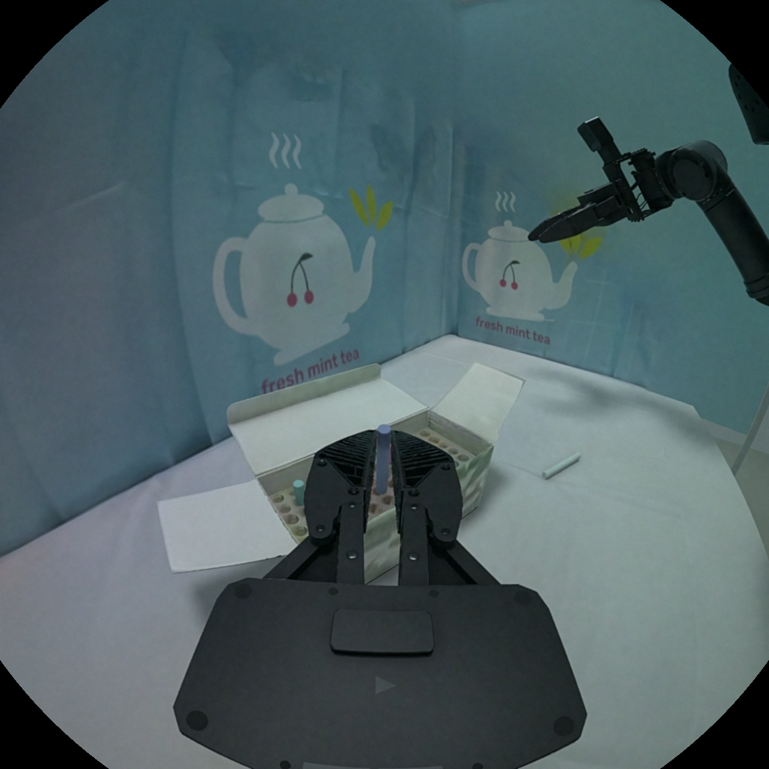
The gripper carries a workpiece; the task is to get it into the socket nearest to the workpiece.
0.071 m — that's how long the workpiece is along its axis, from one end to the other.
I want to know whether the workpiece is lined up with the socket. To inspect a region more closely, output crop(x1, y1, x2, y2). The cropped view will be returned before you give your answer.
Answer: crop(320, 420, 420, 520)
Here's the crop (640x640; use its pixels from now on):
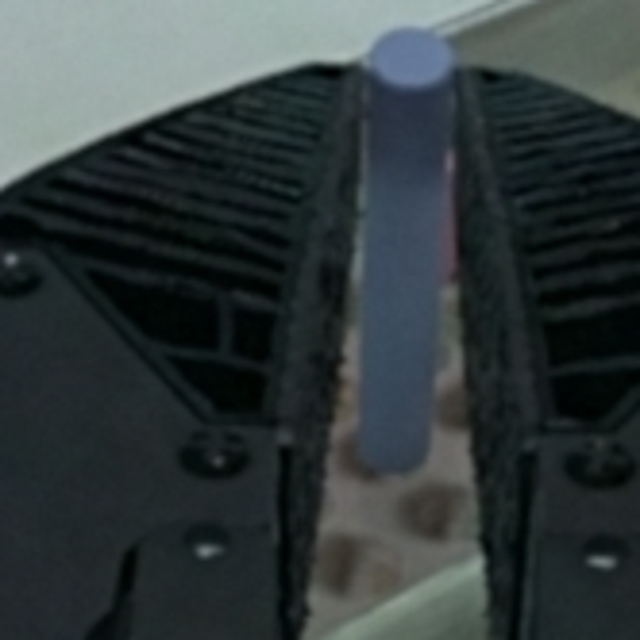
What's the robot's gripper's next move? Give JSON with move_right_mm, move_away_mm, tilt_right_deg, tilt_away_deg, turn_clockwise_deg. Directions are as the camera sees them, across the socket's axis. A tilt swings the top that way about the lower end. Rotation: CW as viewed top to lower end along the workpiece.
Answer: {"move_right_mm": -0.2, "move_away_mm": 0.5, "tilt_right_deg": -1, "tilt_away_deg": 17, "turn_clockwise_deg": 0}
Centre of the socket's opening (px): (391, 455)
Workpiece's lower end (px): (394, 443)
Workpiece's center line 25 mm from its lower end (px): (399, 329)
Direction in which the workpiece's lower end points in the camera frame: [-0.03, 0.74, 0.67]
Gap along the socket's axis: 2.4 mm
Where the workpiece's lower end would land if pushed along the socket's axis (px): (393, 458)
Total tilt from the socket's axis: 17°
